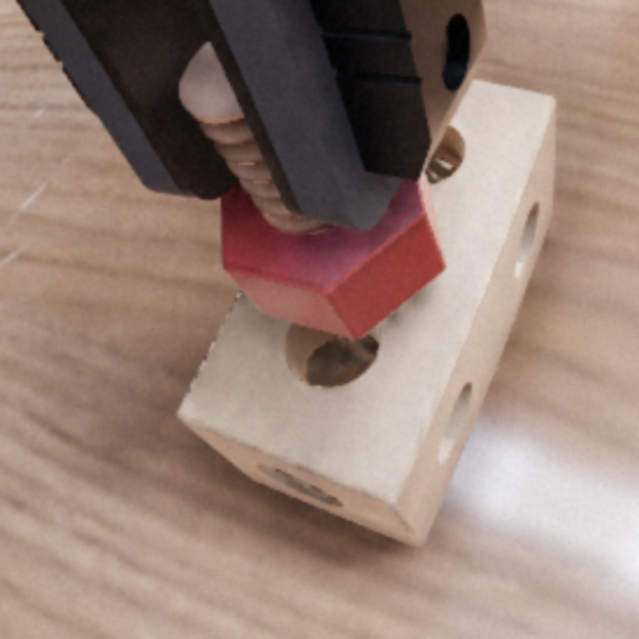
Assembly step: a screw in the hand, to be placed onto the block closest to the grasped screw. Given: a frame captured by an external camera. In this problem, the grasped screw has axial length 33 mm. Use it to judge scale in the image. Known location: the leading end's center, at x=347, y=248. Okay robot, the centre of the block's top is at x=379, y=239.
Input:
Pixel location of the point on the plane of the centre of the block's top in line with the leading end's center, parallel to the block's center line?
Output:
x=352, y=260
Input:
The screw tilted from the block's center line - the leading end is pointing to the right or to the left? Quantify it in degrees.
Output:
right, 5°
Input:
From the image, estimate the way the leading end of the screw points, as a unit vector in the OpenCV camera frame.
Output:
[0.36, 0.36, 0.86]
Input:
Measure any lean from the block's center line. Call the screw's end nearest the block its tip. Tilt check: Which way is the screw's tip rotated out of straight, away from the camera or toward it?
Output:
The tip is rotated 2° toward the camera.
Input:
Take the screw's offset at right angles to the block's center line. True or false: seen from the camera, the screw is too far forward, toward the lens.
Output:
True
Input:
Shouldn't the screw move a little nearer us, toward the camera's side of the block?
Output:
No
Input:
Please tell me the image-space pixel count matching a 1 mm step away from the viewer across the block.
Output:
6.6
